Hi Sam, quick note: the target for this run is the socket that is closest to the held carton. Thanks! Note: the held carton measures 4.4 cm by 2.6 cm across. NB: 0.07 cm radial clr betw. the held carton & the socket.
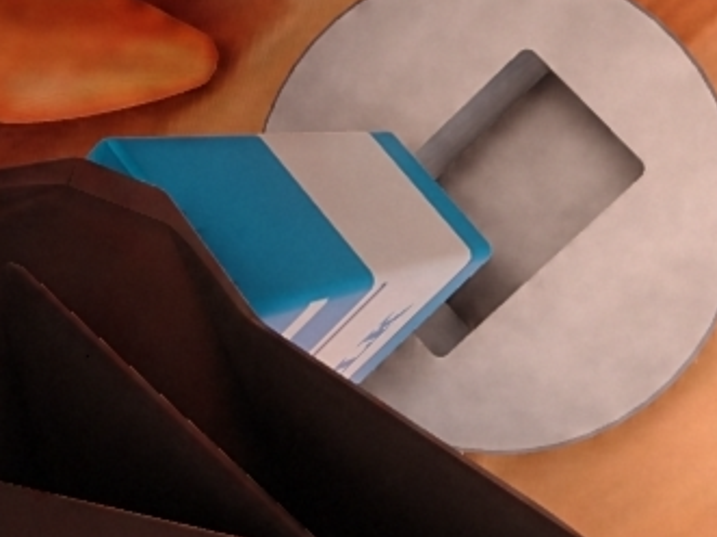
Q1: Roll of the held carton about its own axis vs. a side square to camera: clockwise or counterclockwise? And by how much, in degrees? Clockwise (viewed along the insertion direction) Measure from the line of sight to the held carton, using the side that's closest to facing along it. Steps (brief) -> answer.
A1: Across its leading end, its midline runs from [303, 219] to [403, 342]
Square to the camera, that would run from [332, 200] to [372, 358]
So it's rolled about 28° counterclockwise
Final answer: Counterclockwise, 28°

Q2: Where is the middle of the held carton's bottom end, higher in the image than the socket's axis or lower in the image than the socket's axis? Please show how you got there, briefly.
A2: Leading end at [352, 279], socket at [483, 203]
Gap along the axis ≈ 5.9 mm
Pushed straight in, it lands at [361, 277]
Its miss has a component of 74.6 px toward the bottom of the picture
Scale that way ≈ 6.16 px/mm
Offset = 74.6 / 6.16 = 12.1 mm
Final answer: Lower

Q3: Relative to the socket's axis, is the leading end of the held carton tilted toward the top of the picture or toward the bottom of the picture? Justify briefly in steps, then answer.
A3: Leading end at [352, 279]
30 mm back along its center line: [256, 303]
If it were straight, that would be at [295, 292]
The difference has a component of 12.1 px toward the bottom of the picture
At about 7.22 px/mm, that's 12.1 / 7.22 = 1.7 mm
Its rear end leans asin(1.7 / 30) = 3° that way, so its leading end points toward the top of the picture
Final answer: Up

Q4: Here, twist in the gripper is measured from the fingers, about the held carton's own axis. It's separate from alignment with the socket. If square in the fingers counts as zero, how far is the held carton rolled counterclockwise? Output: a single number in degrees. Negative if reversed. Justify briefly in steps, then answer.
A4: Across its leading end, its midline runs from [303, 219] to [403, 342]
Square in the fingers, that would run from [297, 226] to [410, 334]
So it's rolled about 7° clockwise
Final answer: -7

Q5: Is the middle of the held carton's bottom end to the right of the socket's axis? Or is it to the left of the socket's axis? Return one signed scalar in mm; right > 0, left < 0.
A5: -20.2

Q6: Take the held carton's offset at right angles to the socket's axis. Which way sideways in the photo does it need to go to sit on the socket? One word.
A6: right

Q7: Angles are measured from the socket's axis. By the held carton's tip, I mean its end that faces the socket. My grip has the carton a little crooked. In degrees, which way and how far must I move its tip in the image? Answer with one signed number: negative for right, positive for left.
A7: 11°

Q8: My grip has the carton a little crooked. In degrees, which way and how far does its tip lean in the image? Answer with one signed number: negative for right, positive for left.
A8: -11°
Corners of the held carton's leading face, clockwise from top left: [391, 126], [499, 250], [315, 427], [221, 305]
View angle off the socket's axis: 10°
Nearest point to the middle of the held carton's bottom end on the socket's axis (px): [476, 203]
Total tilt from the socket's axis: 12°
